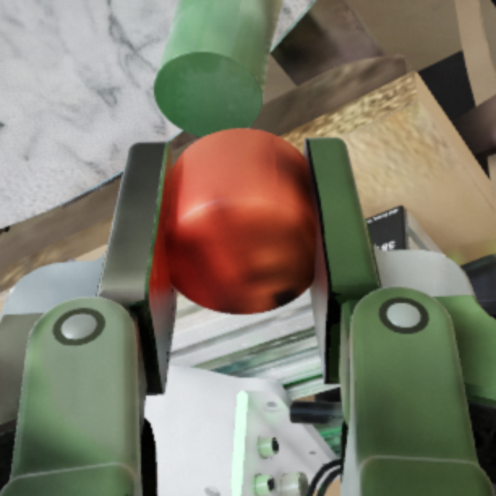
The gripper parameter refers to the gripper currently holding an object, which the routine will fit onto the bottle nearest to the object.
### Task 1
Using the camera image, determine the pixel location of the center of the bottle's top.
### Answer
(207, 97)
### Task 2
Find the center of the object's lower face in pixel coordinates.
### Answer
(242, 188)
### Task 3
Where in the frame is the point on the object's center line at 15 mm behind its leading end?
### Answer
(243, 248)
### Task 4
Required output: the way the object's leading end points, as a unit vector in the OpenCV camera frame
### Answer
[-0.05, -0.62, 0.78]
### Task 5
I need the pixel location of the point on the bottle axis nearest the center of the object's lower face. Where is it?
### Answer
(188, 182)
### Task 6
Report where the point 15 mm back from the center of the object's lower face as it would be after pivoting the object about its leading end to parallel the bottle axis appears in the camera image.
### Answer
(231, 256)
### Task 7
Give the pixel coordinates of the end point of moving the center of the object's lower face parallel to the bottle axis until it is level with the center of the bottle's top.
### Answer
(255, 102)
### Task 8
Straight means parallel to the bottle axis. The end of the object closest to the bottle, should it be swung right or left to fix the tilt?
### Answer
It should be swung right.
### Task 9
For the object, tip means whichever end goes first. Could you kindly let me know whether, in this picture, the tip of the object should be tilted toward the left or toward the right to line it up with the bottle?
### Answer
The tip should be tilted toward the right.
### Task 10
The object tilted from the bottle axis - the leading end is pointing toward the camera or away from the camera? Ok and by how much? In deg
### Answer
away, 8 degrees
